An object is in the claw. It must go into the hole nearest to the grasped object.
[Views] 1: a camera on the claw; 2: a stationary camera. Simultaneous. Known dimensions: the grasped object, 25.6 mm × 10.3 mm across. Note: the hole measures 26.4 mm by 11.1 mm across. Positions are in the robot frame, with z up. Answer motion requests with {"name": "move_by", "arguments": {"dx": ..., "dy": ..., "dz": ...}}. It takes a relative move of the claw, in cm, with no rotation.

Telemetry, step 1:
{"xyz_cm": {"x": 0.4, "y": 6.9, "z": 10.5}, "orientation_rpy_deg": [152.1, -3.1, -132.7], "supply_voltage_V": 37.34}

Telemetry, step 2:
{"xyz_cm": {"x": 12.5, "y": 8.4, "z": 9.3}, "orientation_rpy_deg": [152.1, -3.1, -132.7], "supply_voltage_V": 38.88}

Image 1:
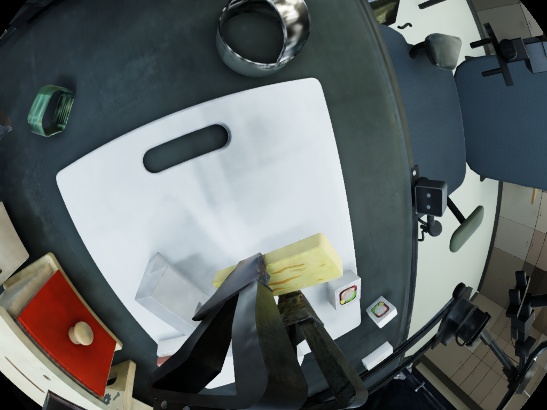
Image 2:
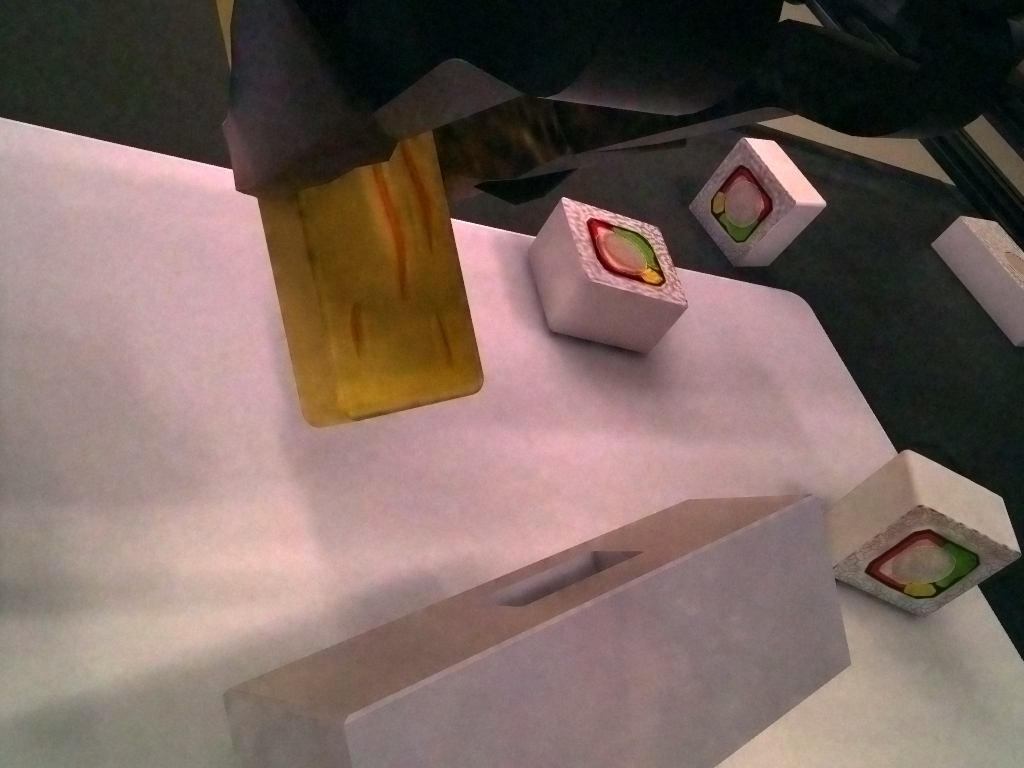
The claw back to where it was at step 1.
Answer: {"name": "move_by", "arguments": {"dx": -12.1, "dy": -1.5, "dz": 1.2}}
